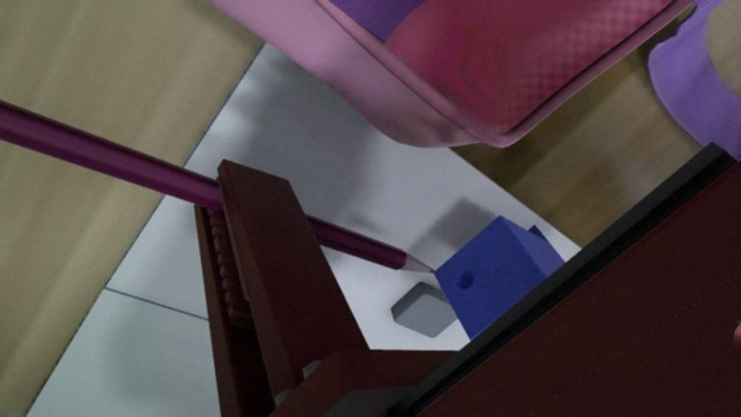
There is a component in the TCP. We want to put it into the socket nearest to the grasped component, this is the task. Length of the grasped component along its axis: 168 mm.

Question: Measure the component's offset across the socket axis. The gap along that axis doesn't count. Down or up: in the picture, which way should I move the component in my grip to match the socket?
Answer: up
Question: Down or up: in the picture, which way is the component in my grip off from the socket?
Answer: down
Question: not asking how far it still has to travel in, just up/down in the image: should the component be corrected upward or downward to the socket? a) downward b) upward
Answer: b
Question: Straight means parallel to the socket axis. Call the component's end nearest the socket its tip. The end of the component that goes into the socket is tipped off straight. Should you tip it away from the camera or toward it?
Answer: away
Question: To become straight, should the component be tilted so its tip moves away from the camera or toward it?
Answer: It should be tilted so its tip moves away from the camera.
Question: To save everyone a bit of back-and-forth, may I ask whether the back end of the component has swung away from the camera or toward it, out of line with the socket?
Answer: Away
